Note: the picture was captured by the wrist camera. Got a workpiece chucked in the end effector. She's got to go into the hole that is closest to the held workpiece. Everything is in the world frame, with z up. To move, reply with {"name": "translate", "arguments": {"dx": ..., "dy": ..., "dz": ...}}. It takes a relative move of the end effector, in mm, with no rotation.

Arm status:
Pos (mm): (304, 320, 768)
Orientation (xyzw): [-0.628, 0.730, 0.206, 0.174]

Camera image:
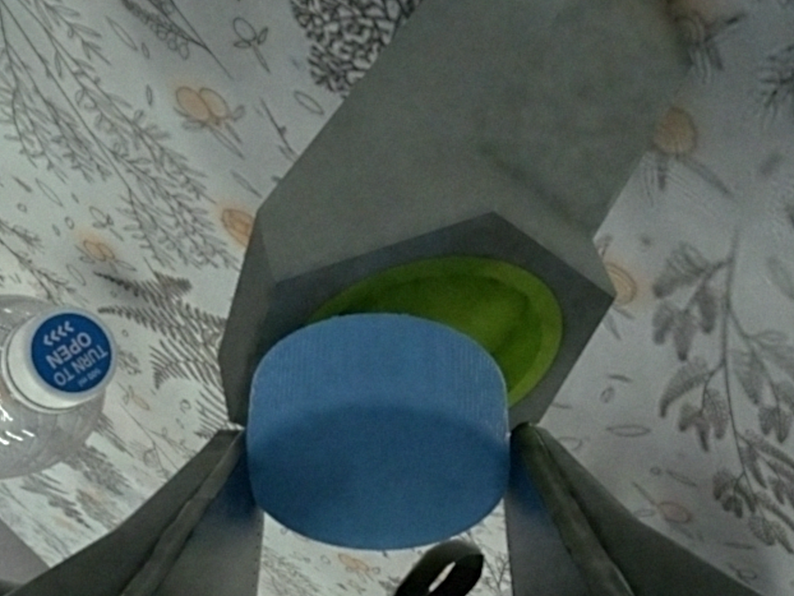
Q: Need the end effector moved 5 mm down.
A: {"name": "translate", "arguments": {"dx": 0, "dy": 0, "dz": -5}}
